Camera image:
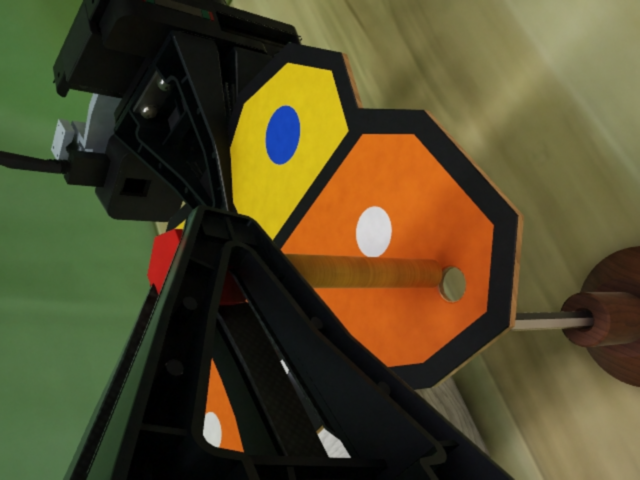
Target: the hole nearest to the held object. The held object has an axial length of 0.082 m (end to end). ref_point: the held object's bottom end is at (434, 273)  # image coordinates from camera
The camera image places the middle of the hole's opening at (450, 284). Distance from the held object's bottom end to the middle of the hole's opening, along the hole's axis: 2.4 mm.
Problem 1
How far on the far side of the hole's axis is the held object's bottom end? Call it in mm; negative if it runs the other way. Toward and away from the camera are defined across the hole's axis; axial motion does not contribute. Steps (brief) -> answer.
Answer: Leading end at (434, 273), hole at (450, 284)
Gap along the axis ≈ 2.4 mm
Pushed straight in, it lands at (440, 273)
Its miss has a component of 10.5 px to the far side
Scale that way ≈ 2.79 px/mm
Offset = 10.5 / 2.79 = 3.8 mm
So: 3.8

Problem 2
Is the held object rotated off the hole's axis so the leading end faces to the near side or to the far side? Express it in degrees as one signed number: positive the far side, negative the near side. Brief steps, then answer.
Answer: Leading end at (434, 273)
50 mm back along its center line: (291, 271)
If it were straight, that would be at (290, 270)
The difference has a component of 1.0 px to the near side
At about 2.59 px/mm, that's 1.0 / 2.59 = 0.4 mm
Its back end leans asin(0.4 / 50) = 0° that way
So: 0

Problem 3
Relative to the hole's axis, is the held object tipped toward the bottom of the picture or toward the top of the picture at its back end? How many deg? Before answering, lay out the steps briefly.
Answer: Leading end at (434, 273)
50 mm back along its center line: (291, 271)
If it were straight, that would be at (290, 270)
The difference has a component of 0.4 px toward the bottom of the picture
At about 4.32 px/mm, that's 0.4 / 4.32 = 0.1 mm
Its back end leans asin(0.1 / 50) = 0° that way
So: 0°

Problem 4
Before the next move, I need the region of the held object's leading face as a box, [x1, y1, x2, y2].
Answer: [423, 259, 445, 288]

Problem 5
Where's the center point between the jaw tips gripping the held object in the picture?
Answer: (200, 252)

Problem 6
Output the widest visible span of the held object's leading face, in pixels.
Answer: 29

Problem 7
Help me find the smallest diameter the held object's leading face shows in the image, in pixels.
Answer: 22

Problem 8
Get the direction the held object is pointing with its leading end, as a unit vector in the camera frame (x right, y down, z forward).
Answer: [0.77, 0.04, 0.64]

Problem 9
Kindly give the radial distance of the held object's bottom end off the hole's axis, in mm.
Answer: 4.8
